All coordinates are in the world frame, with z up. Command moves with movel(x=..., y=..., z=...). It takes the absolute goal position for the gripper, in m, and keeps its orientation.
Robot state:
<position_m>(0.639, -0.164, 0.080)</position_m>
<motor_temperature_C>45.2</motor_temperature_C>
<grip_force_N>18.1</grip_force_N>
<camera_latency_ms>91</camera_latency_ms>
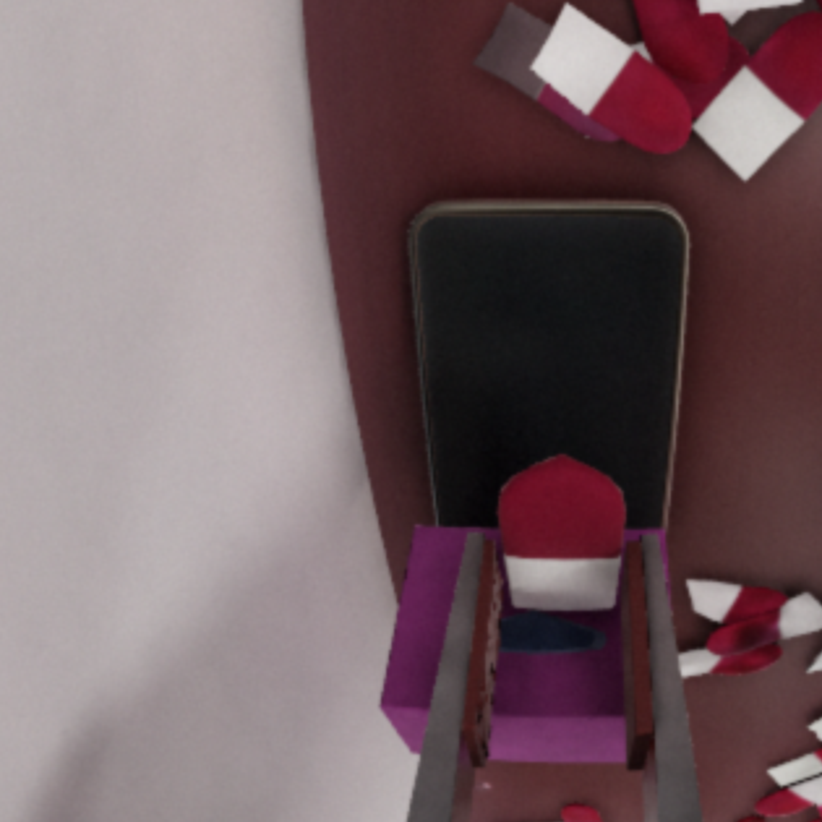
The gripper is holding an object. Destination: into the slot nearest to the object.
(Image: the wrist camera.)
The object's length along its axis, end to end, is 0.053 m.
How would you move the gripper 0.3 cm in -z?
movel(x=0.639, y=-0.164, z=0.077)
